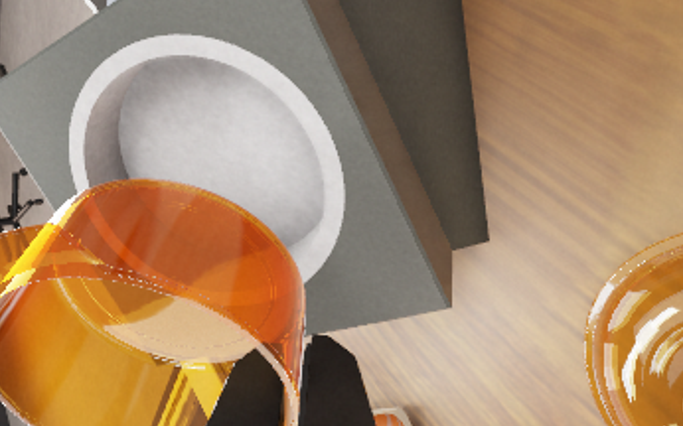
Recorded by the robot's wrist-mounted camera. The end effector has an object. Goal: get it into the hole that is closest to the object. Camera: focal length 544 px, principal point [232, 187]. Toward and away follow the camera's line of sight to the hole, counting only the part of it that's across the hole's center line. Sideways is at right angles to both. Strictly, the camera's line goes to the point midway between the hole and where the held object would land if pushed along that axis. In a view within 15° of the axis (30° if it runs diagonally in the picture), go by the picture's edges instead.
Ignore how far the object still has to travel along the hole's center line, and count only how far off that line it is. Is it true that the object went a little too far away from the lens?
Yes
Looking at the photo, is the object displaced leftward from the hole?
No
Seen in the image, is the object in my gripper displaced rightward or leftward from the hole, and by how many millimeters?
Rightward, 13.8 mm
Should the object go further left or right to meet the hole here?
left
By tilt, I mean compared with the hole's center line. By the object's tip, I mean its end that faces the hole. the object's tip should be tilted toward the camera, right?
no
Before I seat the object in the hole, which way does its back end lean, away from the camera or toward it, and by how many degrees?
Away from the camera, by 2 degrees.
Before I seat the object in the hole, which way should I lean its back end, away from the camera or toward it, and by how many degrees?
Toward the camera, by 2 degrees.
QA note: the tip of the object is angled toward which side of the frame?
Left
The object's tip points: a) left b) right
a
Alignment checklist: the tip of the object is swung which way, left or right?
left
